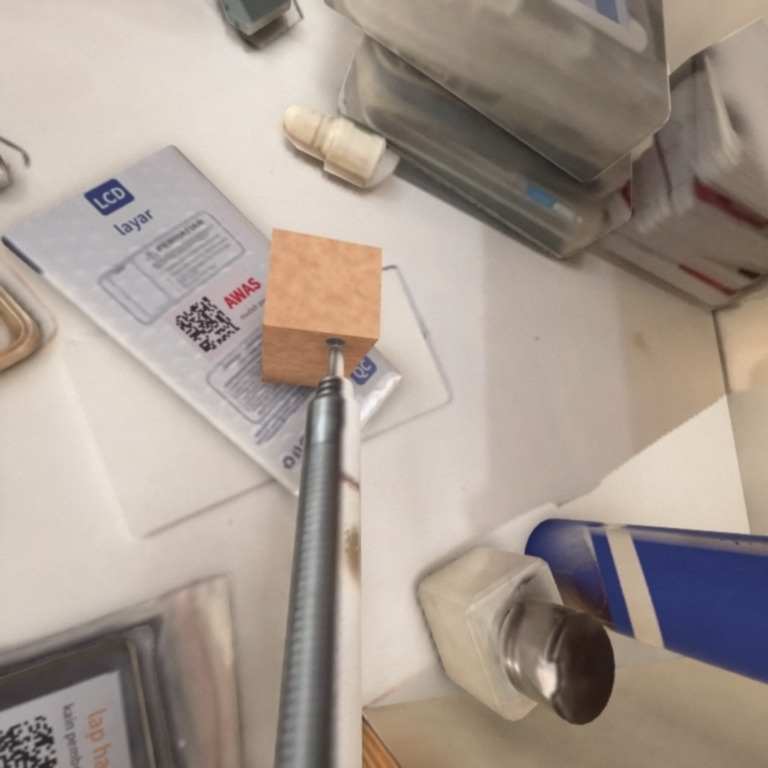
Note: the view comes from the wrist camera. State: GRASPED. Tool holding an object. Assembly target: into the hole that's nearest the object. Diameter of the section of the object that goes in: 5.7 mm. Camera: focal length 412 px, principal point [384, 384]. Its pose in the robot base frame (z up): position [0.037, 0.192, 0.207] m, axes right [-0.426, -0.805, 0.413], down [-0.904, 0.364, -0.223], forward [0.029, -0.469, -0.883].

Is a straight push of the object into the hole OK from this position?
Not yet. Tilt the object's tail end 24° away from the camera, pivoting on its leading end. Shift the object 0.6 mm left and 4.5 mm towards the camera. Then push it straight in.

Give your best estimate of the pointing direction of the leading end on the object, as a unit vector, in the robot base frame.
[0.74, -0.54, -0.39]

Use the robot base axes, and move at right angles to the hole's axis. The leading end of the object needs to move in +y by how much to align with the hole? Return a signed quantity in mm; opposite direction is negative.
1.7

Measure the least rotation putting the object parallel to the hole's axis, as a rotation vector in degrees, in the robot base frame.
[-11, -20, 7]
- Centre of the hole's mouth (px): [335, 341]
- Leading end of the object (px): [336, 349]
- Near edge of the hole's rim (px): [335, 338]
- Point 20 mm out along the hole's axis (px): [332, 398]
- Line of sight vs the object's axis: 47°
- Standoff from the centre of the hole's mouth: 1.1 mm
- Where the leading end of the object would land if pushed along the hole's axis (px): [336, 346]
